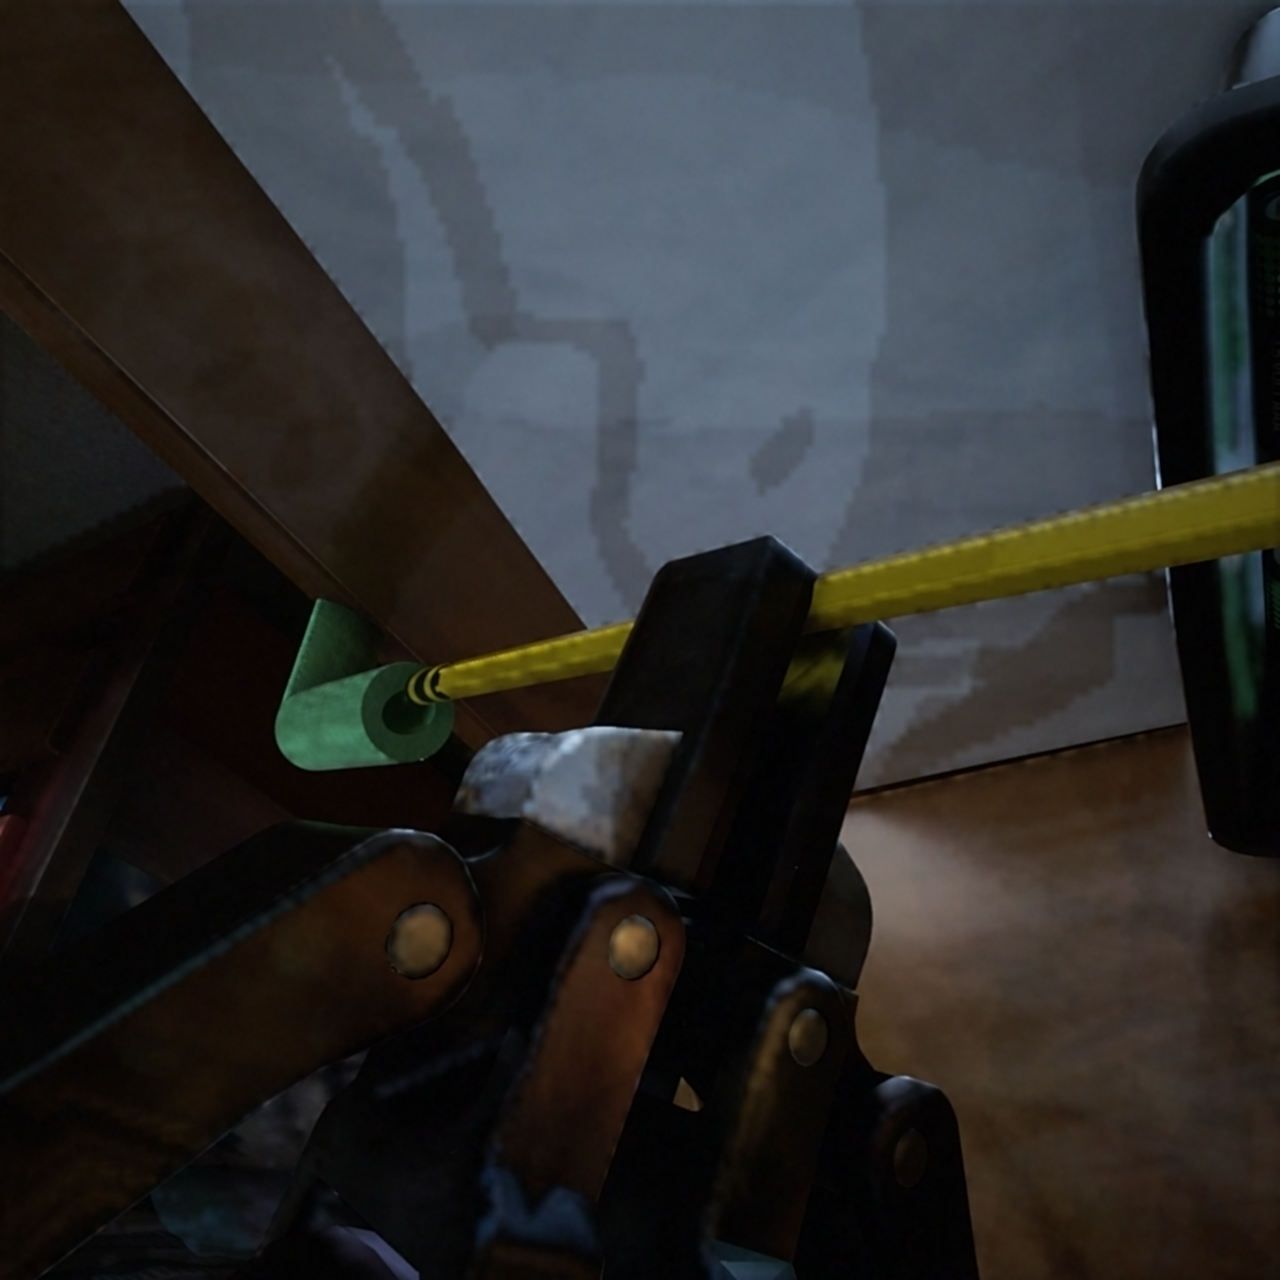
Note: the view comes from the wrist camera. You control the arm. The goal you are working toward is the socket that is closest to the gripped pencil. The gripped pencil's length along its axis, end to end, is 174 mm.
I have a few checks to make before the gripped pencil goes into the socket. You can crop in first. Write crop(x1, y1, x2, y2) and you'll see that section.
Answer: crop(340, 590, 510, 760)
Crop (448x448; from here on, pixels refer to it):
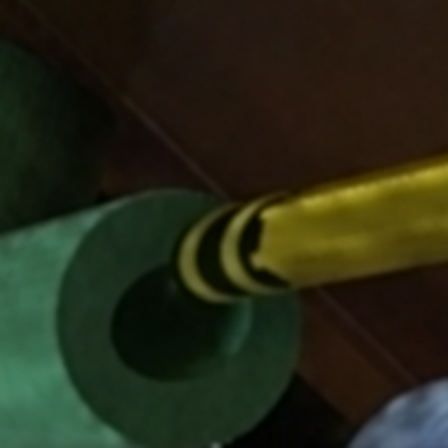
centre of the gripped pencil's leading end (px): (217, 260)
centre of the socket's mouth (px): (182, 320)
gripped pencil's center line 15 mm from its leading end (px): (317, 238)
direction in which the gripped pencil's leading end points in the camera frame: [-0.59, 0.13, 0.79]
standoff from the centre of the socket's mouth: 7.6 mm
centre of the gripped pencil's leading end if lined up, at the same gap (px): (225, 312)
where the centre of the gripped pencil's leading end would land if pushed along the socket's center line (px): (174, 269)
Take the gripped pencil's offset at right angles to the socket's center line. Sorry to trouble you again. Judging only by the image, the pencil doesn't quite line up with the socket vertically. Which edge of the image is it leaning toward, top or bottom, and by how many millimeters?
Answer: Top, 3.6 mm
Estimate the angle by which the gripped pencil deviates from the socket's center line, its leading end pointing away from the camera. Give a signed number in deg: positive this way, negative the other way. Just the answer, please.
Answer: -1
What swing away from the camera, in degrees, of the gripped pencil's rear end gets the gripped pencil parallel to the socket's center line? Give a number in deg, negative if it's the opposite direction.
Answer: -1
